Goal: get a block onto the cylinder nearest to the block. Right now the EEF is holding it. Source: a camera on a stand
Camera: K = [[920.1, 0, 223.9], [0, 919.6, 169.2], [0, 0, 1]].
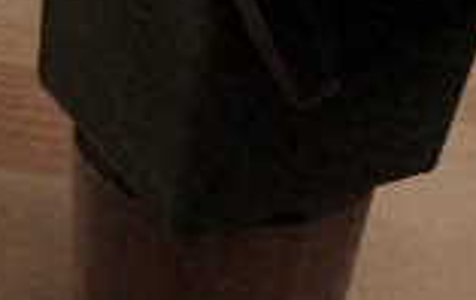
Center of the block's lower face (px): [234, 123]
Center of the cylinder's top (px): [227, 134]
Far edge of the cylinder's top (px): [238, 66]
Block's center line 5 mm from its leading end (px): [243, 76]
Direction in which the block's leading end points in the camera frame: [-0.15, 0.82, 0.55]
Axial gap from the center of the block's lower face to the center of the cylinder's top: 1 mm
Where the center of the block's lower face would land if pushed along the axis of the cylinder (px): [232, 135]
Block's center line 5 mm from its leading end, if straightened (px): [241, 75]
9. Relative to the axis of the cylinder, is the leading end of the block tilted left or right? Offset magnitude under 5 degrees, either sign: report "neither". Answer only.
neither
